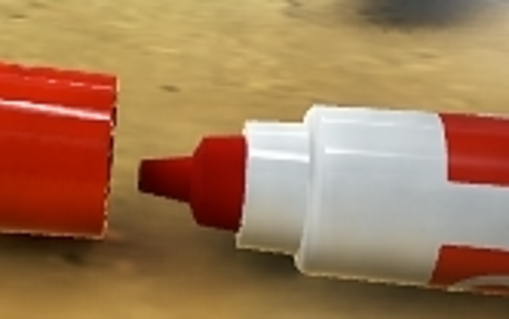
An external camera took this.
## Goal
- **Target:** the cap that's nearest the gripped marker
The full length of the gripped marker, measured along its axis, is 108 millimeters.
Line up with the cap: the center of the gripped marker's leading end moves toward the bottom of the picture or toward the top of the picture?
Up

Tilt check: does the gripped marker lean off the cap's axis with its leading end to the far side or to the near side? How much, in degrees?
0 degrees
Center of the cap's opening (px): (111, 157)
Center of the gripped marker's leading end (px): (138, 175)
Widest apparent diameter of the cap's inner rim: 135 px
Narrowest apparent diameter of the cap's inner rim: 3 px
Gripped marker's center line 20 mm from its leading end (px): (348, 192)
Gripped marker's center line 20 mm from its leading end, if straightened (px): (348, 195)
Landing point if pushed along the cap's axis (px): (110, 172)
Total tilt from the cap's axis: 1 degree
